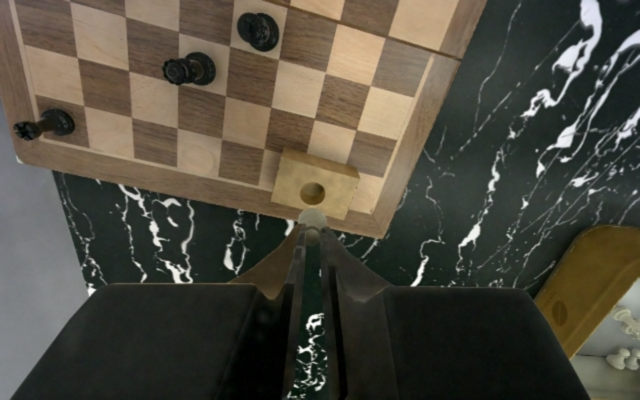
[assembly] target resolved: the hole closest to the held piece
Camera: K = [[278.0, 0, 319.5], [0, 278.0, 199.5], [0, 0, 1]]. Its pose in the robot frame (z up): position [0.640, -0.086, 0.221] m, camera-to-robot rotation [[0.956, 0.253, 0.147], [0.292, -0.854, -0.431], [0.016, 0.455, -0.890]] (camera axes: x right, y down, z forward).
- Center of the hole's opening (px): [312, 194]
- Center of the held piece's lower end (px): [312, 220]
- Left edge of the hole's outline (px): [299, 193]
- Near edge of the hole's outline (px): [312, 182]
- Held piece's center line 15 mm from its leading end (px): [311, 232]
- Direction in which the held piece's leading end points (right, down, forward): [-0.01, -0.35, 0.94]
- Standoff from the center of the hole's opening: 38.2 mm
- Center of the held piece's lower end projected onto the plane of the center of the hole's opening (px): [312, 191]
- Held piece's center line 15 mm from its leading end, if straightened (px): [312, 235]
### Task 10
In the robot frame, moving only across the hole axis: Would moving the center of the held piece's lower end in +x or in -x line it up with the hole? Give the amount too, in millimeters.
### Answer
0.3 mm +x
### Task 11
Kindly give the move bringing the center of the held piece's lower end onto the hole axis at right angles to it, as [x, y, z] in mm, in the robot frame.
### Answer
[0.3, -1.8, 0.0]
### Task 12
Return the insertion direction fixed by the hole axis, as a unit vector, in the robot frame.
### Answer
[0.00, 0.00, -1.00]
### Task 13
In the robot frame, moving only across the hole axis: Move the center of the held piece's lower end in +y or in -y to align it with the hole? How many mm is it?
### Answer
1.8 mm -y
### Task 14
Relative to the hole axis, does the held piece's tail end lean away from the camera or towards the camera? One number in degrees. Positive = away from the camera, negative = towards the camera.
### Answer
-7
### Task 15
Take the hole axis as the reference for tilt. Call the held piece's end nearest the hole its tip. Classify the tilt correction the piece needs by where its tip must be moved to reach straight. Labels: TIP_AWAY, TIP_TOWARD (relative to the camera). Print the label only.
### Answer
TIP_TOWARD
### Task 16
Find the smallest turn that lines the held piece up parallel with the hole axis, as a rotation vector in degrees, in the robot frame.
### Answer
[6, 2, 0]
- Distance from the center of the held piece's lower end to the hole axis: 1.8 mm
